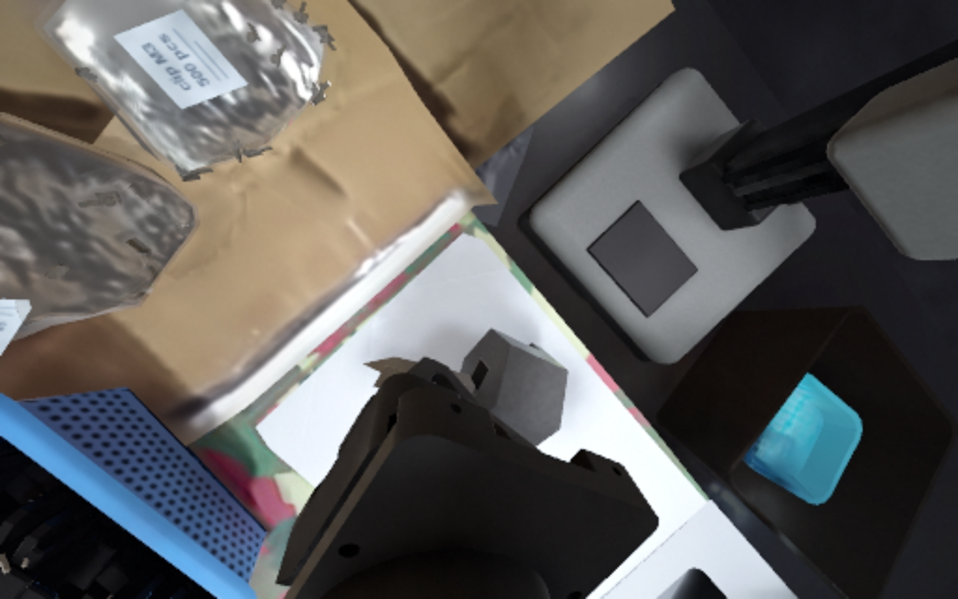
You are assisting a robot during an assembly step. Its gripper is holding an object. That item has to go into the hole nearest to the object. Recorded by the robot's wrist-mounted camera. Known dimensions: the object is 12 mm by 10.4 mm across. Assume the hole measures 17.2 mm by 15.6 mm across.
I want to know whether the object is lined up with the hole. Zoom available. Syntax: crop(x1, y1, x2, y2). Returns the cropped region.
crop(380, 310, 570, 500)
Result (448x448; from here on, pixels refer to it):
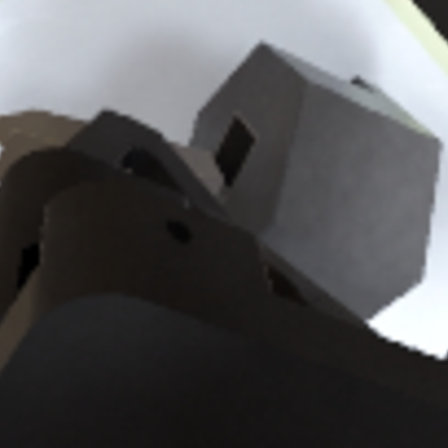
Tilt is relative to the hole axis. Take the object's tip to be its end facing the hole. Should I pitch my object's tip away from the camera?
No.
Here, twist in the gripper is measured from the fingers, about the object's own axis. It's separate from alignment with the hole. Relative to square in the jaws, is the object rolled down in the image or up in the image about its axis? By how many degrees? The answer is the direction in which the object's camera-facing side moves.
Can't tell exactly from this view: somewhere between 25° up and 14° down. A closer look or another angle would help.
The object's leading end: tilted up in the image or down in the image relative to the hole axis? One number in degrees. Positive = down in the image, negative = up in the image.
-7
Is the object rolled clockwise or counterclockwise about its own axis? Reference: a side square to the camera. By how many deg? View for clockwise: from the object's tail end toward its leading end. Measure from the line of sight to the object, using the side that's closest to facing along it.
Hard to tell from this view: somewhere between 47° clockwise and 9° clockwise. I'd look again from closer, or from another side.
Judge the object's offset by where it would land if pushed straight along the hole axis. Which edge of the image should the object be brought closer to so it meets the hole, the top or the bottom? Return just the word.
top
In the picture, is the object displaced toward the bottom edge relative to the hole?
Yes
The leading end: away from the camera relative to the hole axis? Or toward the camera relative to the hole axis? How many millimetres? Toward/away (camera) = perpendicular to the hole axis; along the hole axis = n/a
Hard to tell from this view: somewhere between 5.0 mm toward and 6.0 mm away. A closer look or another angle would help.
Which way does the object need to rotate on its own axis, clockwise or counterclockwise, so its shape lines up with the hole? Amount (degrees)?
Can't tell exactly from this view: probably between 6° counterclockwise and 44° counterclockwise. A closer look or another angle would help.
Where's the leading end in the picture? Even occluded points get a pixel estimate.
(204, 185)
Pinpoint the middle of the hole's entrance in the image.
(228, 158)
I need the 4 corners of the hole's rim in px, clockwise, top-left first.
(235, 113), (256, 139), (220, 207), (203, 177)
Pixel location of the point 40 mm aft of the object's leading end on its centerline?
(49, 152)
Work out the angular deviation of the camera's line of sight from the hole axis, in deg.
65°
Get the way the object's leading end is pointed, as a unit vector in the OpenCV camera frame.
[0.76, 0.32, 0.56]
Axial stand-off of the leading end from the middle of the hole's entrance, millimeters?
2.5 mm
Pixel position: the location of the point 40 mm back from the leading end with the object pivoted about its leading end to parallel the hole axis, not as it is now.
(44, 124)
